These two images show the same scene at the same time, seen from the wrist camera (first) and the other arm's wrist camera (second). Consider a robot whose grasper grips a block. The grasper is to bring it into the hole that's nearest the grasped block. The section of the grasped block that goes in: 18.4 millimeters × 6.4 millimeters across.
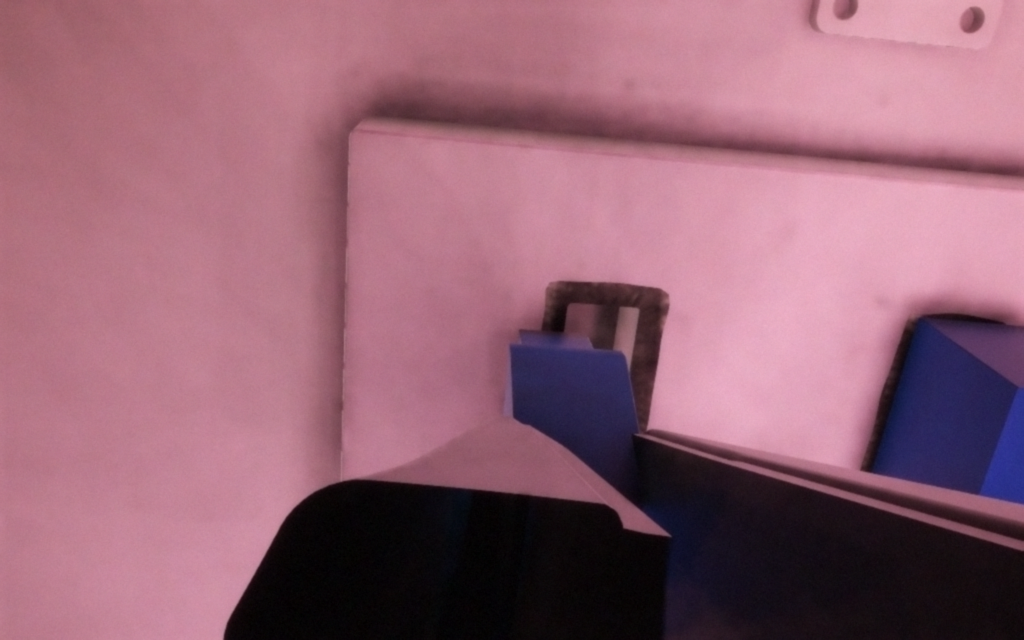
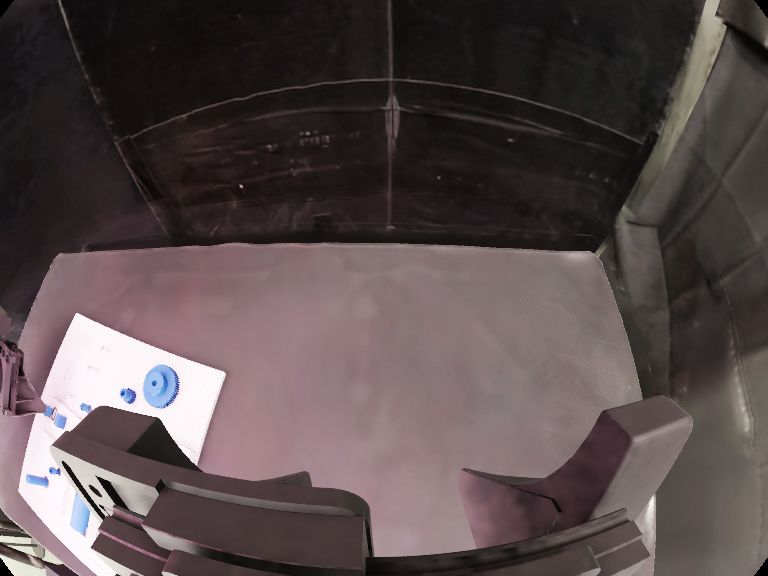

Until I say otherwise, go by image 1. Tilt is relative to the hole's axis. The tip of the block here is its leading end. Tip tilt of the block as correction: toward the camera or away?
As correction, the tip should be tilted 7° toward the camera.
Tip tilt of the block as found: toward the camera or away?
As found, the tip is tilted 7° away from the camera.
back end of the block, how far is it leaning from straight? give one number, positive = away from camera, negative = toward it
-7°
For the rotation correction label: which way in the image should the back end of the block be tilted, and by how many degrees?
Left, 2°
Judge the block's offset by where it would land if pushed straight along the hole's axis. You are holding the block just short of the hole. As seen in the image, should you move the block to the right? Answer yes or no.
Yes
